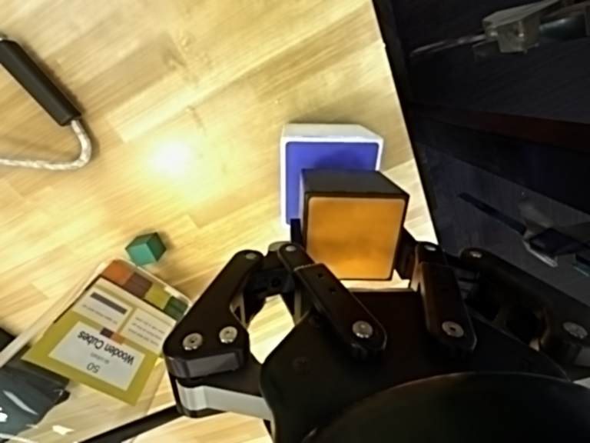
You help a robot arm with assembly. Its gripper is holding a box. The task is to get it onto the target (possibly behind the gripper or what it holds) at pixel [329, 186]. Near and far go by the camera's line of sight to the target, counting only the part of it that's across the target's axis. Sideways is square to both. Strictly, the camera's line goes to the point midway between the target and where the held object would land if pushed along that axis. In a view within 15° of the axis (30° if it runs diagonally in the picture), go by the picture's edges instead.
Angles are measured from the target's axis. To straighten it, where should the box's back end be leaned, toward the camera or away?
It should be leaned away from the camera.
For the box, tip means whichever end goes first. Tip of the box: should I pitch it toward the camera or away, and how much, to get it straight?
Toward, 3°
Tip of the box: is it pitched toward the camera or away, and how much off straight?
Away, 3°
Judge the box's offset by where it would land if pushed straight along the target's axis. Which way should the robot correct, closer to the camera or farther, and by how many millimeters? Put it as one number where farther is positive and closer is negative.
-11.7 mm
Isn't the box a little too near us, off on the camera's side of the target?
No
